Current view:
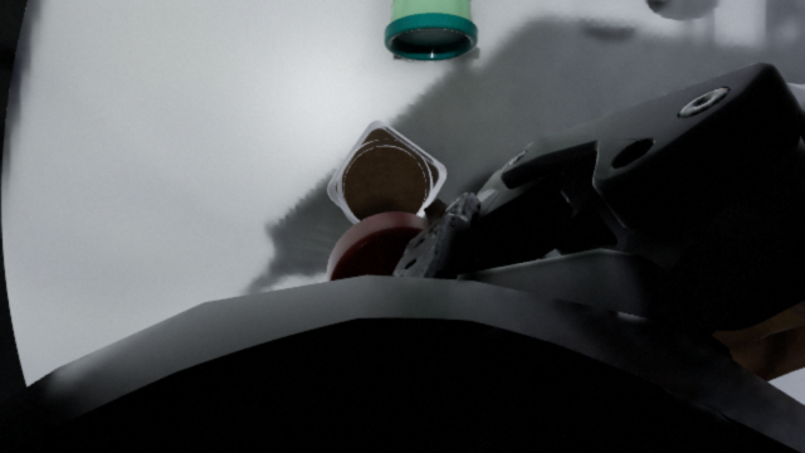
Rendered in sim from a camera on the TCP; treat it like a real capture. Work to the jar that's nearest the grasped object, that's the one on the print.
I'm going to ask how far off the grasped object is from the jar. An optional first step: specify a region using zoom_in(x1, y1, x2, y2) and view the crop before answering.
zoom_in(160, 40, 560, 440)
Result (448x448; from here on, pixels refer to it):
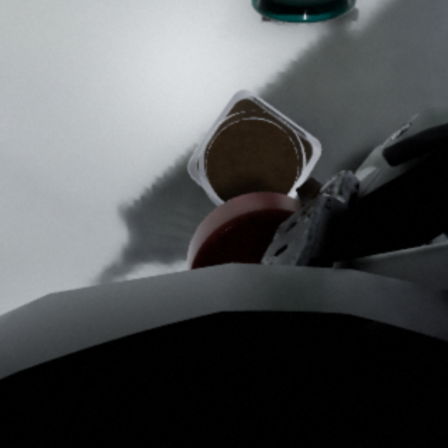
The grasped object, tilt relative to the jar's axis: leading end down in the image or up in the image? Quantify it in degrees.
up, 10.2 degrees
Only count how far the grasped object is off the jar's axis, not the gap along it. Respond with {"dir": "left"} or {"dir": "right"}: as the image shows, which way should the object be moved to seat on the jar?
{"dir": "left"}
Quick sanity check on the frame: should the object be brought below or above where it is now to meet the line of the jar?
Above
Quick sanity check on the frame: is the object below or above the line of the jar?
Below
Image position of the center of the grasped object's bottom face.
(259, 259)
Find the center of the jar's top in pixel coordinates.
(252, 166)
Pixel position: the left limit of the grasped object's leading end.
(186, 265)
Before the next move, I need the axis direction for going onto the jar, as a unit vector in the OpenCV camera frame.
[0.00, -0.19, 0.98]
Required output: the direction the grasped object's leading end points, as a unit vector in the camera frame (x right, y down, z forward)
[-0.18, -0.36, 0.92]
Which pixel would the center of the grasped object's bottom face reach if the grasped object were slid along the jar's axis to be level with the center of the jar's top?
(260, 237)
